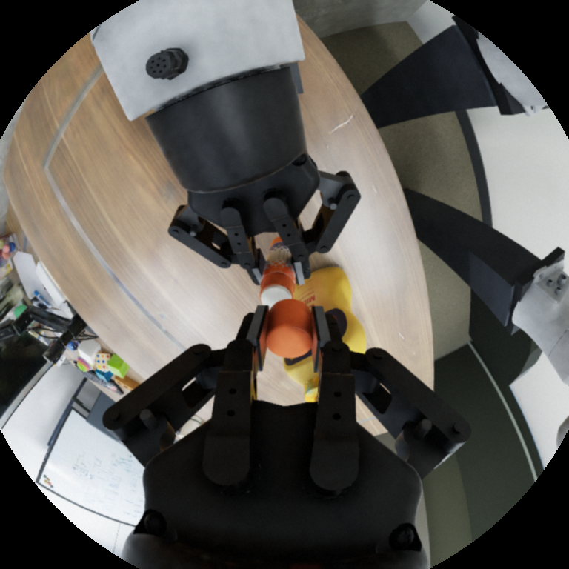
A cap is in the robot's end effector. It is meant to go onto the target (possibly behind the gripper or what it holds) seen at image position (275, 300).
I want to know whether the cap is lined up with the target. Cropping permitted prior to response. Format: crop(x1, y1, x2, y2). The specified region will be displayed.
crop(220, 240, 340, 360)
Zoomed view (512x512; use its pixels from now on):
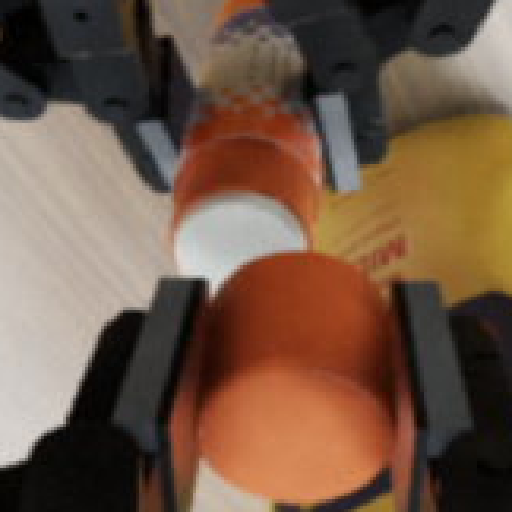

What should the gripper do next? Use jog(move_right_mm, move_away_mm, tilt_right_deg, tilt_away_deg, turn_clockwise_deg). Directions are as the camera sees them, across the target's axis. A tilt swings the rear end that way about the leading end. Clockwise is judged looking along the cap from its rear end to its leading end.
jog(-10.7, 2.7, -1, 3, 0)

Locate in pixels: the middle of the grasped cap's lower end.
(298, 325)

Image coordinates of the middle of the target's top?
(238, 255)

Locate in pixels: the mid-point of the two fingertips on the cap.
(298, 358)

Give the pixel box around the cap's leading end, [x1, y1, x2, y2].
[208, 250, 389, 391]

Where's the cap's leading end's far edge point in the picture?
(290, 391)

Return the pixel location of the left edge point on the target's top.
(171, 249)

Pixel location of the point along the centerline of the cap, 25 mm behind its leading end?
(295, 442)

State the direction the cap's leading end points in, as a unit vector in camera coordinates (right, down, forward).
[0.04, -0.50, 0.87]

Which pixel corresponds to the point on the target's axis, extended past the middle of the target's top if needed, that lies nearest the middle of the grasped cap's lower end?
(227, 331)

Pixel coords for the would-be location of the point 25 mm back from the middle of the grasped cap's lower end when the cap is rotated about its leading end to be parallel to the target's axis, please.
(292, 448)

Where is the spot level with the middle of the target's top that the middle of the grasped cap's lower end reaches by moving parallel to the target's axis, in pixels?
(302, 249)
